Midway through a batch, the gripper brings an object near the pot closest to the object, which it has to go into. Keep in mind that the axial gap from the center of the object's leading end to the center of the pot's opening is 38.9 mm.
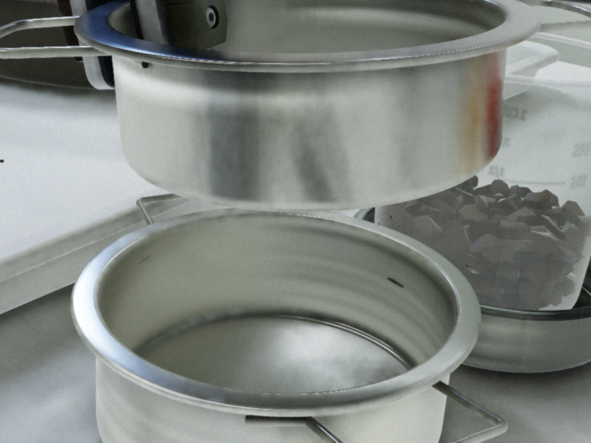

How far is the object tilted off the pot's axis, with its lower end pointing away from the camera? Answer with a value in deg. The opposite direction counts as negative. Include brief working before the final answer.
If it were straight, the object would be seen about 72° from end-on
It's seen about 71° from end-on
Its back end leans 72 - 71 = 1° toward the camera, so its lower end points away from the camera
Final answer: 1
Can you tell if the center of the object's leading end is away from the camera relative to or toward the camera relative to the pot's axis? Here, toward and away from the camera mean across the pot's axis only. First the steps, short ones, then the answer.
Lower end at [314, 139], pot at [282, 283]
Gap along the axis ≈ 38.9 mm
Pushed straight in, it lands at [301, 290]
Its miss has a component of 5.7 px toward the camera
Scale that way ≈ 1.99 px/mm
Offset = 5.7 / 1.99 = 2.9 mm
Final answer: Toward
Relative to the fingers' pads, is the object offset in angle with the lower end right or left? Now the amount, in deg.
Left, 9 degrees
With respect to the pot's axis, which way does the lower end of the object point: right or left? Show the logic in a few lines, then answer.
Lower end at [314, 139]
30 mm back along its center line: [311, 10]
If it were straight, that would be at [324, 10]
The difference has a component of 13.5 px left
At about 4.58 px/mm, that's 13.5 / 4.58 = 2.9 mm
Its back end leans asin(2.9 / 30) = 6° that way, so its lower end points right
Final answer: Right
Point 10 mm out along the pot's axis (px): [285, 247]
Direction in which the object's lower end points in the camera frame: [0.00, 0.95, 0.31]
